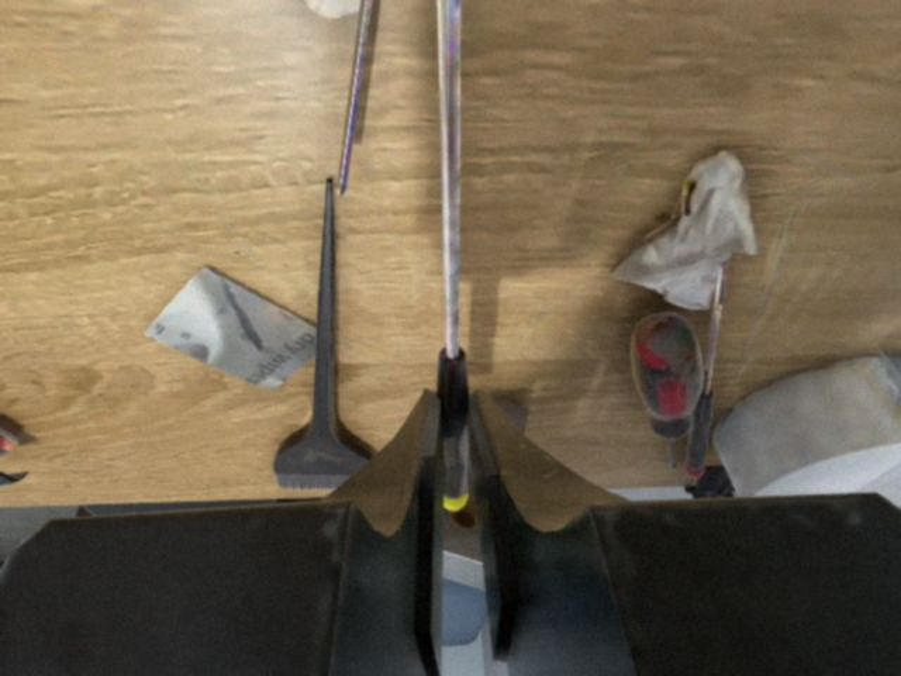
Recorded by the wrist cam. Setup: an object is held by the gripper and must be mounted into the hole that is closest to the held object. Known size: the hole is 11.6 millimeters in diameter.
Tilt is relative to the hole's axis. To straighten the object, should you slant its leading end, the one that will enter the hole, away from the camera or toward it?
toward
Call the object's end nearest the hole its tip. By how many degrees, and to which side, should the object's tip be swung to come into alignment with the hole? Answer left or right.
7 degrees, left
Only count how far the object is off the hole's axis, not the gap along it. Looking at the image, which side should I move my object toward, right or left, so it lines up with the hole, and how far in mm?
Right, 6.1 mm
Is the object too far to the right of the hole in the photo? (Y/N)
N
